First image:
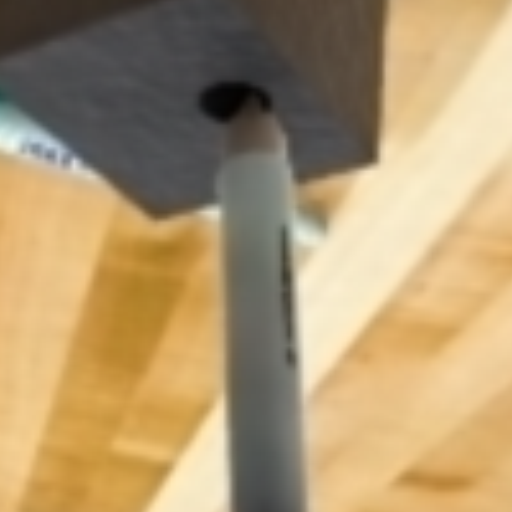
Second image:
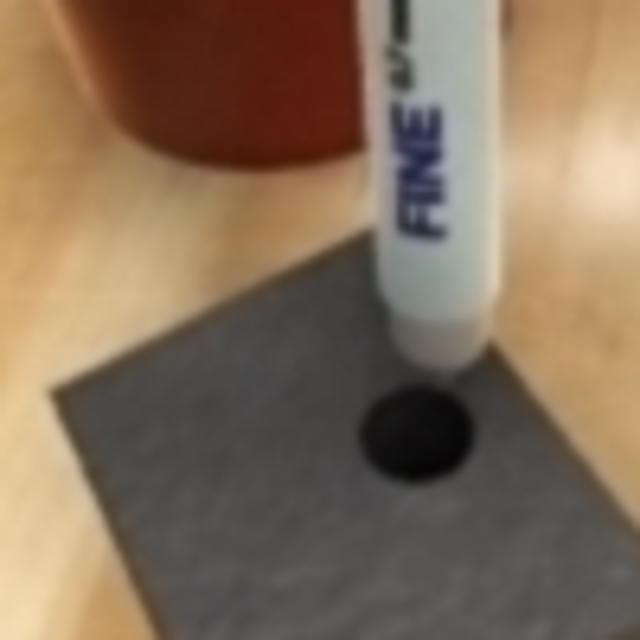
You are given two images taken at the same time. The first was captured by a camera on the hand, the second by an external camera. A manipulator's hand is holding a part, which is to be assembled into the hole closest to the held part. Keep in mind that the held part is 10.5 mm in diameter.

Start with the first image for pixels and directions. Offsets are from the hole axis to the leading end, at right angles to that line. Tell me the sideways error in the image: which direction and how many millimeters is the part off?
Right, 2.4 mm
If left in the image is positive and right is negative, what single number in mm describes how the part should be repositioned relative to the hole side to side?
+2.4 mm
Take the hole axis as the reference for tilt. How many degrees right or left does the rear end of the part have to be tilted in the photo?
5.4° left.
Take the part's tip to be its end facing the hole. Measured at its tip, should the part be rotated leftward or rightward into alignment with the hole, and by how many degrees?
Rightward, 5.4°
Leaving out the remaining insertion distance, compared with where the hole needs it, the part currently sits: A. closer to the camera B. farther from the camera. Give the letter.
A
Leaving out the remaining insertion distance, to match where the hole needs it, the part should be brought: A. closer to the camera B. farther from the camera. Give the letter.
B
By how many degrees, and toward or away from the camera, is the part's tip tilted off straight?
7.6 degrees, away from the camera.
